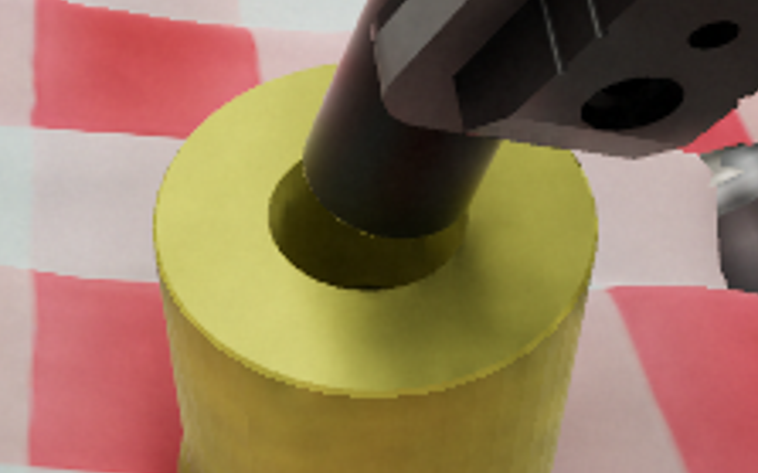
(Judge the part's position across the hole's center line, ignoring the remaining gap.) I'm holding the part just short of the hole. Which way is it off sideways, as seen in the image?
Right.

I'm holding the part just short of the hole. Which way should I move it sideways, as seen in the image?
Left.

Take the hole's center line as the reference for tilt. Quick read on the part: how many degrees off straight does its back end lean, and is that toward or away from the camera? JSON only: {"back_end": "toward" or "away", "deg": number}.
{"back_end": "toward", "deg": 3.6}

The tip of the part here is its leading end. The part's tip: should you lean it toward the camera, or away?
toward

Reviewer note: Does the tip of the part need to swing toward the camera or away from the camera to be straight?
The tip needs to swing 3.6° toward the camera.

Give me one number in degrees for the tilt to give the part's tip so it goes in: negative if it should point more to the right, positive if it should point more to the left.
-13.4°

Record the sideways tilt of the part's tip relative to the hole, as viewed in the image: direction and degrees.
Left, 13.4°
